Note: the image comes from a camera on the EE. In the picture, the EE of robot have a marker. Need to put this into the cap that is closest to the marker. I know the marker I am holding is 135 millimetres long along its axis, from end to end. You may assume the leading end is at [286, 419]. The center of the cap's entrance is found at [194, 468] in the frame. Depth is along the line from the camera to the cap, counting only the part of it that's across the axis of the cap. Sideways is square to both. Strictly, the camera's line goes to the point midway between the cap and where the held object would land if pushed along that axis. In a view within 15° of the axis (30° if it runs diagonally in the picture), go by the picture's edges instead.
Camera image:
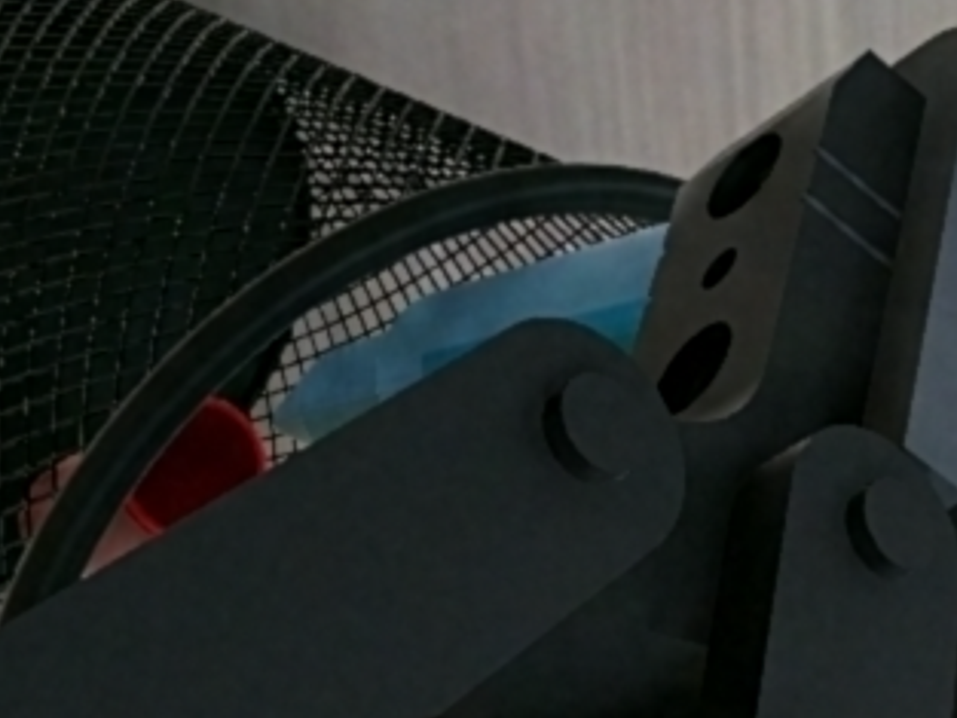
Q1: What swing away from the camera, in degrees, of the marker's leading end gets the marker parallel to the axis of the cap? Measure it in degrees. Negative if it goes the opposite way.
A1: 3
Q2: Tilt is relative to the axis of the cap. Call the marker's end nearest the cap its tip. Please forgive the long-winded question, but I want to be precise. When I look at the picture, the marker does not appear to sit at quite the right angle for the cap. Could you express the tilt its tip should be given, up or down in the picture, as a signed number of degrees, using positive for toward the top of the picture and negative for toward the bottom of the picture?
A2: -5°
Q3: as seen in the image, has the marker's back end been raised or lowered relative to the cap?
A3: it's been lowered.
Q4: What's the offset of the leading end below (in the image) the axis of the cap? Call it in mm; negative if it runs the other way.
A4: -1
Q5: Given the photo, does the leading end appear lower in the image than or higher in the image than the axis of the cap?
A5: Higher
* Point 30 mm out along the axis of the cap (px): [293, 424]
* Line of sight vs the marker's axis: 25°
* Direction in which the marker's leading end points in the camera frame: [-0.64, 0.17, 0.75]
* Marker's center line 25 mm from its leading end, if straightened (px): [382, 375]
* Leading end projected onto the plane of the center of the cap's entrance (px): [193, 461]
